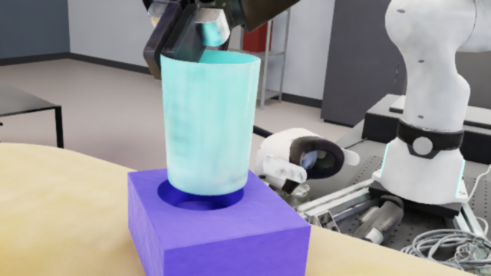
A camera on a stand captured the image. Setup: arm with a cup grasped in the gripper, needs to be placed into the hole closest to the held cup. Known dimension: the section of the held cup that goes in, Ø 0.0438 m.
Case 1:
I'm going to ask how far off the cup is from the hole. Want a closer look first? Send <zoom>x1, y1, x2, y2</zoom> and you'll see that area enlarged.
<zoom>80, 26, 330, 276</zoom>
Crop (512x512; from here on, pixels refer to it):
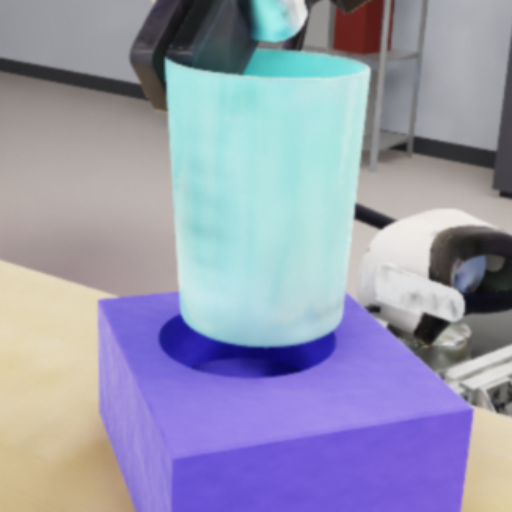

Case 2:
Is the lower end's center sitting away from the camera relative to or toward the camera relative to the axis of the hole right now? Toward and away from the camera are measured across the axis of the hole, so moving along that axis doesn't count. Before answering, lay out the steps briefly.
Lower end at (261, 313), hole at (248, 336)
Gap along the axis ≈ 7.5 mm
Pushed straight in, it lands at (260, 340)
Its miss has a component of 3.0 px toward the camera
Scale that way ≈ 1.63 px/mm
Offset = 3.0 / 1.63 = 1.8 mm
Final answer: Toward

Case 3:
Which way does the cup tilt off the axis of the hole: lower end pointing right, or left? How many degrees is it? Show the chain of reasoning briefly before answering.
Lower end at (261, 313)
50 mm back along its center line: (270, 125)
If it were straight, that would be at (270, 125)
The difference has a component of 0.7 px left
At about 4.12 px/mm, that's 0.7 / 4.12 = 0.2 mm
Its rear end leans asin(0.2 / 50) = 0° that way
Final answer: 0 deg

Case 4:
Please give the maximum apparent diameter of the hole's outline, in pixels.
178

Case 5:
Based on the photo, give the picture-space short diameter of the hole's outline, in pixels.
76

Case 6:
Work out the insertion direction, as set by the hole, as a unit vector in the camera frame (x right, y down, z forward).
[-0.07, 0.95, 0.31]

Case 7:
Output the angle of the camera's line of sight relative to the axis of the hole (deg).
65

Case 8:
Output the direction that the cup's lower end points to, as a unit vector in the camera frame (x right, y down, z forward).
[-0.07, 0.95, 0.32]
